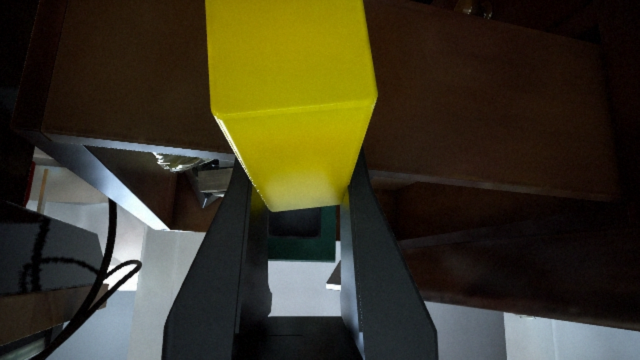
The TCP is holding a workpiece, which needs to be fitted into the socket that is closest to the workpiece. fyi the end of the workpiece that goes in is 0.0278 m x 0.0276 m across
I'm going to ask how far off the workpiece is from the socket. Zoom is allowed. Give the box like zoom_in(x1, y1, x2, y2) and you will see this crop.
zoom_in(130, 10, 430, 310)
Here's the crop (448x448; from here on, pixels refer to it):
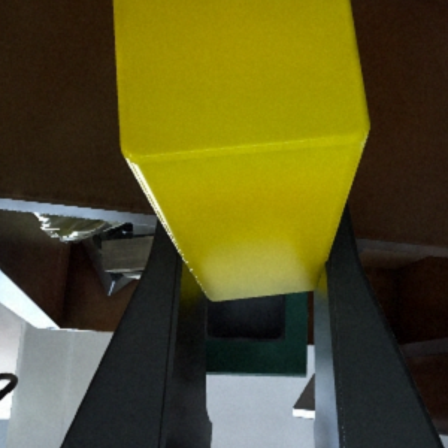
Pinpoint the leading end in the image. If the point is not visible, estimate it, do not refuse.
(257, 241)
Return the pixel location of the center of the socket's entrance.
(245, 300)
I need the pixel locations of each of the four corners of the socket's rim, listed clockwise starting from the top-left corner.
(210, 263), (283, 264), (281, 339), (206, 337)
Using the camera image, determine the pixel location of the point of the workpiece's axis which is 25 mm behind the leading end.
(254, 208)
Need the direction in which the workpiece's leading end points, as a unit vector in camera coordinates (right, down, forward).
[-0.02, 0.25, 0.97]
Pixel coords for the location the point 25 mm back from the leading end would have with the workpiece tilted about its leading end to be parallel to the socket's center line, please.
(247, 210)
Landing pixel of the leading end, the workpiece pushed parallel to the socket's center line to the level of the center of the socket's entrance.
(275, 298)
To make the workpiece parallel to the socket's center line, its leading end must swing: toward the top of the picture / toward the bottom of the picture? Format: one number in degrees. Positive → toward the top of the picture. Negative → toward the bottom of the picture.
0.9
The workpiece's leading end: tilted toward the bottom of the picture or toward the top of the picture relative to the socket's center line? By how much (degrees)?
Down, 0.9 degrees
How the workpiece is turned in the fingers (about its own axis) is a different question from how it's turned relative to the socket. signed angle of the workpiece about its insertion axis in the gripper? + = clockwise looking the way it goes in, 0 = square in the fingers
-6.7°
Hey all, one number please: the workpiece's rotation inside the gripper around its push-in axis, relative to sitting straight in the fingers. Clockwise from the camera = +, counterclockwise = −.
-6.7°
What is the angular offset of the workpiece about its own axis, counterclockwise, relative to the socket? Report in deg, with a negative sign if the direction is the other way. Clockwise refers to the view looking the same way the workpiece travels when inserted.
8.3
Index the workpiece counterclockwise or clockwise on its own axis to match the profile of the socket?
Clockwise
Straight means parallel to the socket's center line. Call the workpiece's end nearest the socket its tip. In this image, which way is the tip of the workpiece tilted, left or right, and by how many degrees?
Left, 3.3 degrees
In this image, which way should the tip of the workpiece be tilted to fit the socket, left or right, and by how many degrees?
Right, 3.3 degrees
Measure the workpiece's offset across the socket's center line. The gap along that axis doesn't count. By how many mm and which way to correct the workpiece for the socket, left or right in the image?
11.8 mm left
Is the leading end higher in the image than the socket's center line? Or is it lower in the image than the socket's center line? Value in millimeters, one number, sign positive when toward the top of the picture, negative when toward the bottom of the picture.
0.6
